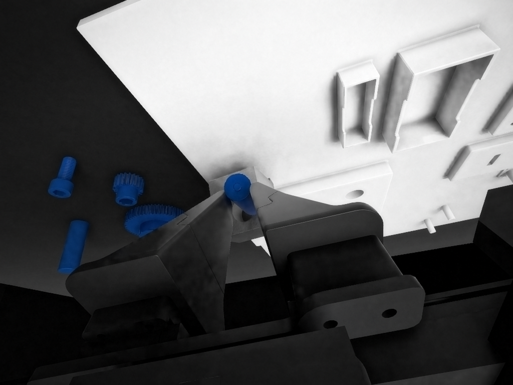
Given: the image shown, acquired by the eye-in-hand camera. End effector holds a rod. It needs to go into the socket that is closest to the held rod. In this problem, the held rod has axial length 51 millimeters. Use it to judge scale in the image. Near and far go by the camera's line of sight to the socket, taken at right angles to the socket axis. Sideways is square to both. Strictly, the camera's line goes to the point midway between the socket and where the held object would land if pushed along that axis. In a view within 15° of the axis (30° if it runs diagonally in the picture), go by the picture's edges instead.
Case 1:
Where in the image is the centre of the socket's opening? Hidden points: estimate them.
(243, 209)
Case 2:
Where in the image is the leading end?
(252, 204)
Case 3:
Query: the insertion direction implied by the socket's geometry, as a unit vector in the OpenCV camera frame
[0.34, 0.24, 0.91]
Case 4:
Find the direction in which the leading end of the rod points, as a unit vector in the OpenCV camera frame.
[0.14, 0.23, 0.96]
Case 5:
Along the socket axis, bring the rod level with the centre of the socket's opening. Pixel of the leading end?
(253, 205)
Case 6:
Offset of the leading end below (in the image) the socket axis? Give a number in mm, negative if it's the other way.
-5.9
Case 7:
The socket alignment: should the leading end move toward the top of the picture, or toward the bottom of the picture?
Down
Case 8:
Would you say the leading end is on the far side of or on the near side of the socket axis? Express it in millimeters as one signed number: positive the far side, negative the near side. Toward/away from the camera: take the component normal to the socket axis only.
-5.4
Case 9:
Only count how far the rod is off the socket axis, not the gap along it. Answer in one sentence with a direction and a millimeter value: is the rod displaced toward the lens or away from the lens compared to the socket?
It is displaced 5.4 mm toward the lens.
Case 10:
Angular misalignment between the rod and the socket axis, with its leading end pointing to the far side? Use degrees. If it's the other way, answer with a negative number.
11
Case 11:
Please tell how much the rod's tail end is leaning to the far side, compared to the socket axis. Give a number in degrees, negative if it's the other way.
-11
